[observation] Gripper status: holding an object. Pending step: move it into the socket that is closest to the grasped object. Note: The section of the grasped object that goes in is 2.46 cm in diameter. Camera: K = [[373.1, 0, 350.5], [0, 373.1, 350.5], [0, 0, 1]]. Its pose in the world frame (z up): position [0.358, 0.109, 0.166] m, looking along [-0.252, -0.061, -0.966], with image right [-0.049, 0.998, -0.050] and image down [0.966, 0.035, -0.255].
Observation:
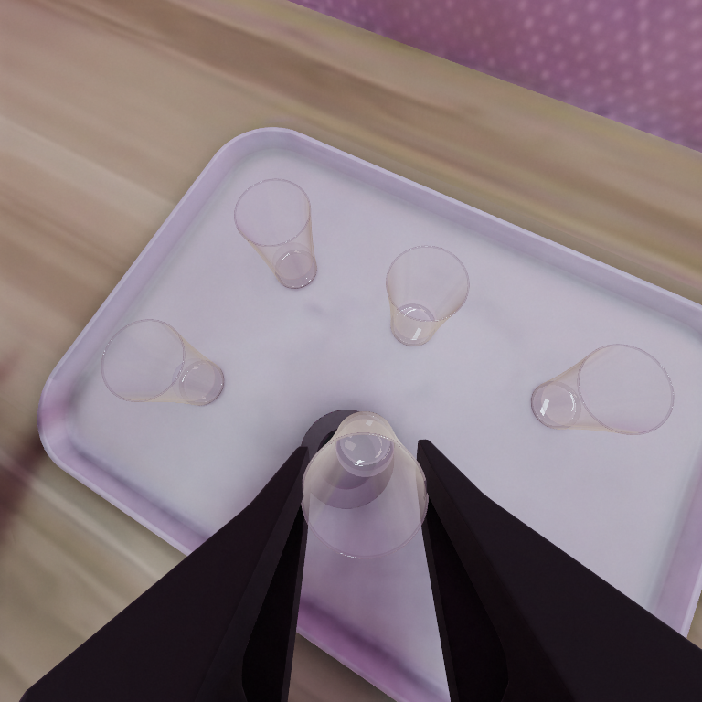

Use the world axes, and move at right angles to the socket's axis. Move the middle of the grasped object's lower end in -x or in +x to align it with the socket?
+x

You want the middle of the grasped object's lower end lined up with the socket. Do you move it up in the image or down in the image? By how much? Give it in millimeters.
7.1 mm down

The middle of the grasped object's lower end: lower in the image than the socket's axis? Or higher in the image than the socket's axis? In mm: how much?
7.1 mm higher

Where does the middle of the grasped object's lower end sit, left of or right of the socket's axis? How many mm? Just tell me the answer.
8.2 mm right

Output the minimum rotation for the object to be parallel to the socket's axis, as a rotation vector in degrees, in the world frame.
[1, -16, 0]

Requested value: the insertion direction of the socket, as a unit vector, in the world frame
[0.00, 0.00, -1.00]

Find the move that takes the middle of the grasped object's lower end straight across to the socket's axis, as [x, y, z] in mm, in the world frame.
[7.5, -7.8, 0.0]

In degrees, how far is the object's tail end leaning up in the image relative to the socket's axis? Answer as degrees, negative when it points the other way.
-16

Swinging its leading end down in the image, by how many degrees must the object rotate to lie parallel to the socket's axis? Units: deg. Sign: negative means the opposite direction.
16
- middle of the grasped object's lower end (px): (365, 439)
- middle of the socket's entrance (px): (346, 457)
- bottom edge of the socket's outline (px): (346, 489)
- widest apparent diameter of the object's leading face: 59 px
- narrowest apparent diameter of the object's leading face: 58 px
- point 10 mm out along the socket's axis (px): (344, 458)

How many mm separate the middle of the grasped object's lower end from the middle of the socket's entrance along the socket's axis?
Can't tell exactly when looking along the axis: probably 7 to 24 mm. A look from the side would settle it.
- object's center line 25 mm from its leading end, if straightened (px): (364, 438)
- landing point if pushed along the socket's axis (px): (365, 440)
